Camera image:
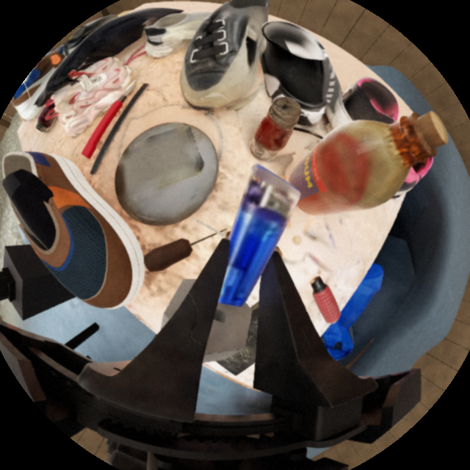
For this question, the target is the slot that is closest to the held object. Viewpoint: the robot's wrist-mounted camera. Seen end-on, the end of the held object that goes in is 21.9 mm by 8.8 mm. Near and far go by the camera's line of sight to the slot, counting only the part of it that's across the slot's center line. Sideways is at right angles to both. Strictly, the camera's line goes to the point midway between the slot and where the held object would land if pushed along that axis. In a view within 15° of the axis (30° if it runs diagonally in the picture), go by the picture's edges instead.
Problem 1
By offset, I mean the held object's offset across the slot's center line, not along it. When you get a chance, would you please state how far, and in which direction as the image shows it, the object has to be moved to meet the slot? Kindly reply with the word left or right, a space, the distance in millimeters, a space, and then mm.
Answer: left 3.2 mm
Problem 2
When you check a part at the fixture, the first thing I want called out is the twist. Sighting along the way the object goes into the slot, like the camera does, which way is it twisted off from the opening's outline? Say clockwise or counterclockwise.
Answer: counterclockwise
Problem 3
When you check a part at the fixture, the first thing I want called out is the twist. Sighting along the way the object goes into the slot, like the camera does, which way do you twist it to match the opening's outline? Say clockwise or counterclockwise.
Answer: clockwise
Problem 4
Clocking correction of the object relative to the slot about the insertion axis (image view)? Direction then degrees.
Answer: CW 11 deg
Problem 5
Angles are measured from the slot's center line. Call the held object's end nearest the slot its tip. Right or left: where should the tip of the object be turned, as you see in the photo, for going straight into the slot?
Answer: left
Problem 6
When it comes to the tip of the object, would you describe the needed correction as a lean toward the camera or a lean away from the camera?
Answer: Away
